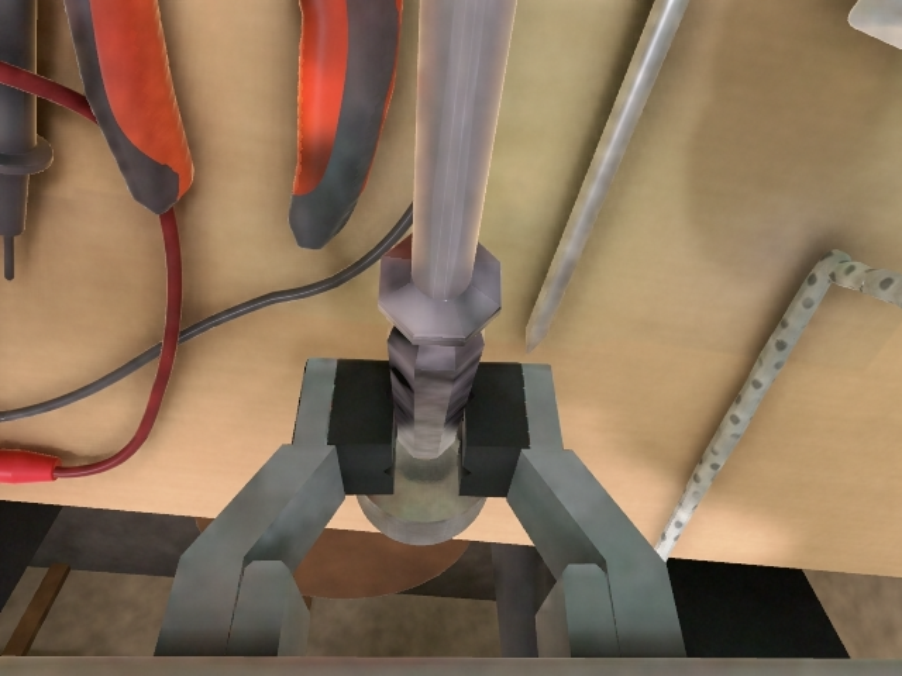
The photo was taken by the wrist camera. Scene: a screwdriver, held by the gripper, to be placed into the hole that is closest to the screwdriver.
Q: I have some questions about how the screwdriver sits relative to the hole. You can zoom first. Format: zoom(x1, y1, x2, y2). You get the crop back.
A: zoom(310, 280, 520, 490)
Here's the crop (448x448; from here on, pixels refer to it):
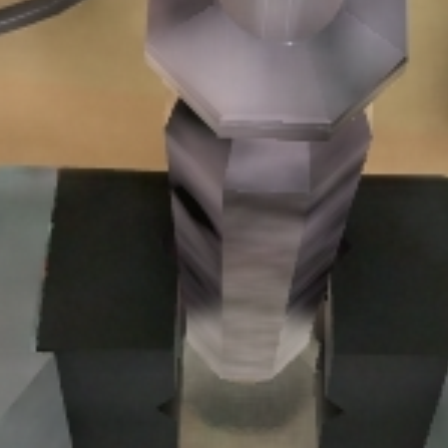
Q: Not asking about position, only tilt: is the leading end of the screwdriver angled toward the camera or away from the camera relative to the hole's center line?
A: away
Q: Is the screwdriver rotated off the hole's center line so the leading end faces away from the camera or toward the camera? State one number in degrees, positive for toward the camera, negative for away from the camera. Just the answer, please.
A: -8
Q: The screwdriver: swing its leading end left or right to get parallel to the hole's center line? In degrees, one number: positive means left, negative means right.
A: 0
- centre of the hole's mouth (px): [246, 348]
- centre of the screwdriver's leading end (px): [246, 333]
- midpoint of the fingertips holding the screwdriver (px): [254, 200]
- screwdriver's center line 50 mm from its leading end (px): [263, 165]
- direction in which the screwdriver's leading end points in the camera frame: [-0.06, 0.36, 0.93]
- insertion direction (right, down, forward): [-0.07, 0.48, 0.87]
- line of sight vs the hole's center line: 19°
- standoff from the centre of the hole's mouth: 3.3 mm
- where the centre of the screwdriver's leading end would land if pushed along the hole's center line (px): [245, 345]
